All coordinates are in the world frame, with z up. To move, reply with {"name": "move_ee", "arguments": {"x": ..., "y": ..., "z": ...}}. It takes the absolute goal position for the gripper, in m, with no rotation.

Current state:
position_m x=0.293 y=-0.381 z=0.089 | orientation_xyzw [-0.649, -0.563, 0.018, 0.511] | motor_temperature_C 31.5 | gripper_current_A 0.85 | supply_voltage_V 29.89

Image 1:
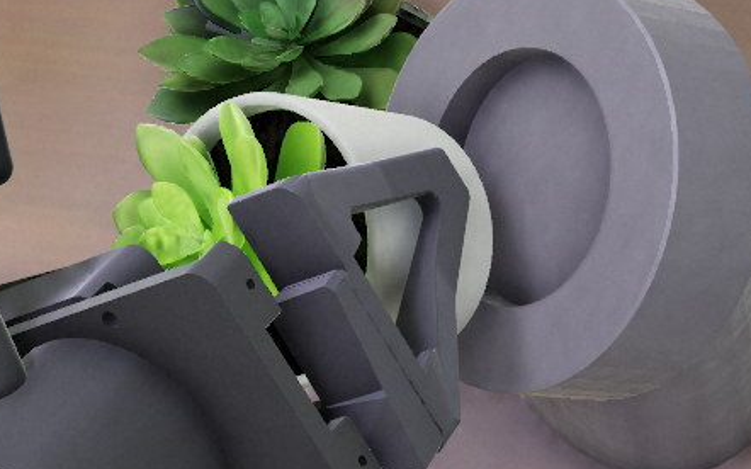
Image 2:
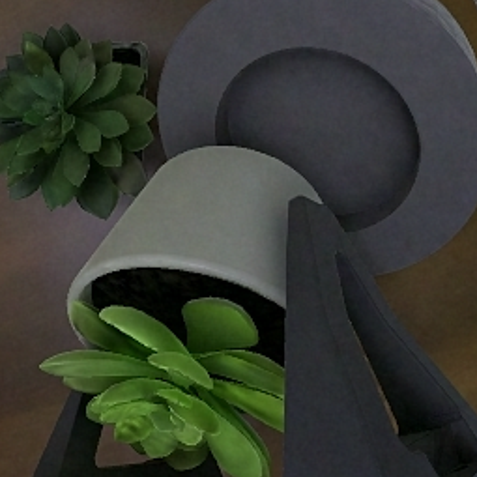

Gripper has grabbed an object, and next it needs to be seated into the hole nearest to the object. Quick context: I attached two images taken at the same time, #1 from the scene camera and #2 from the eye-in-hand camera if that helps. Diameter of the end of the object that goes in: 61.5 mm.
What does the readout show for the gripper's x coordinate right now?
0.293 m
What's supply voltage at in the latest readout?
29.89 V
